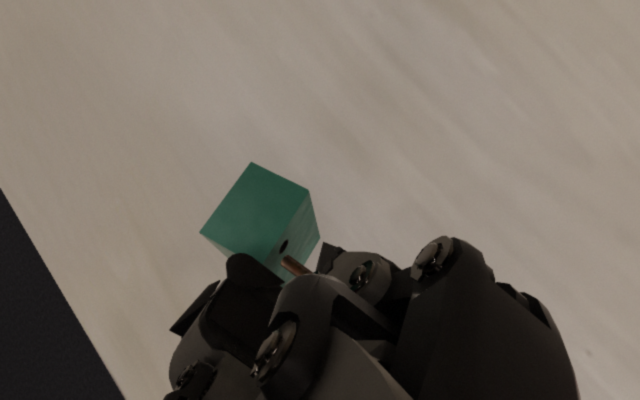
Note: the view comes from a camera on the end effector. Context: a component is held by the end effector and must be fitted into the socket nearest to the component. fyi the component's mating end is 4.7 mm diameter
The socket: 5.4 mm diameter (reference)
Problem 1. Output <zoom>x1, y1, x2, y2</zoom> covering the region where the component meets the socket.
<zoom>230, 200, 330, 300</zoom>
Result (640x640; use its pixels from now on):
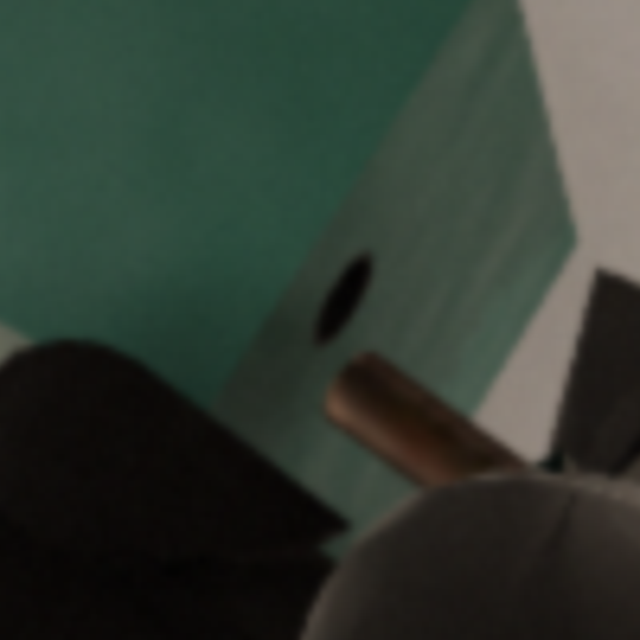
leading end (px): (343, 380)
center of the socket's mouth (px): (344, 299)
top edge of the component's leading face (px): (368, 346)
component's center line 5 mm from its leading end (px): (411, 430)
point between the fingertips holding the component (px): (599, 502)
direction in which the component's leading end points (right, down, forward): [-0.81, -0.53, 0.25]
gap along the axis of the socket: 3 mm
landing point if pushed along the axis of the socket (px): (305, 358)
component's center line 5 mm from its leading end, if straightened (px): (416, 421)
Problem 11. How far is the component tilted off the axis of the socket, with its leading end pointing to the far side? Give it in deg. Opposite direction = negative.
-2
